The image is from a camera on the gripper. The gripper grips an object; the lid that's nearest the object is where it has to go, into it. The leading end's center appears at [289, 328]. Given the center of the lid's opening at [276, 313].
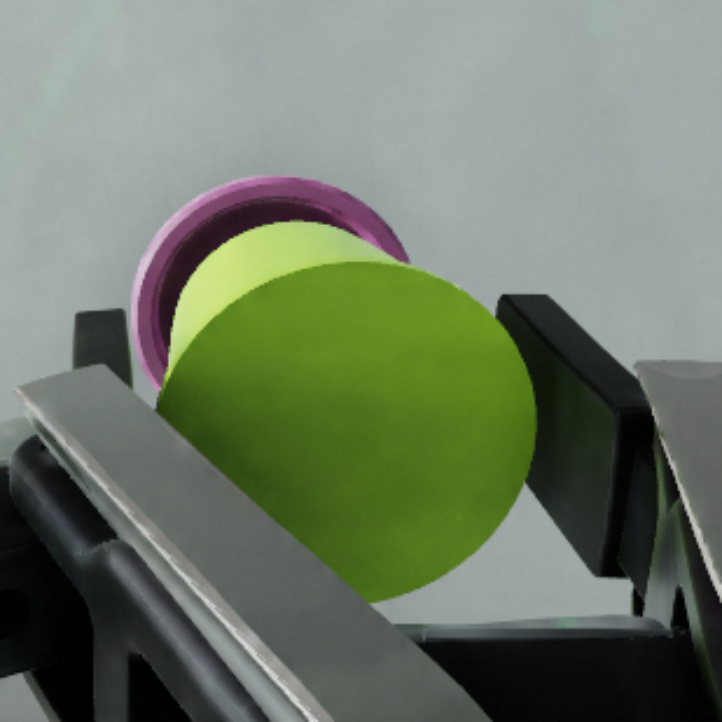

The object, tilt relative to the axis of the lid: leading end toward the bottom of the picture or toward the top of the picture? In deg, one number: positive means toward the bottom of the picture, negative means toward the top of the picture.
-3
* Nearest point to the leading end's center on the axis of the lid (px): [296, 337]
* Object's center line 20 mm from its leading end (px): [315, 367]
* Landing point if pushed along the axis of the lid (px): [270, 304]
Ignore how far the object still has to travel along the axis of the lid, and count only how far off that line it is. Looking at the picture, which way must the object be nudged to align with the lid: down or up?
Down
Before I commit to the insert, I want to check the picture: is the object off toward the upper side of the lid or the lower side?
It's off toward the upper side in the picture.
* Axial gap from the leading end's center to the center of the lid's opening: 19 mm
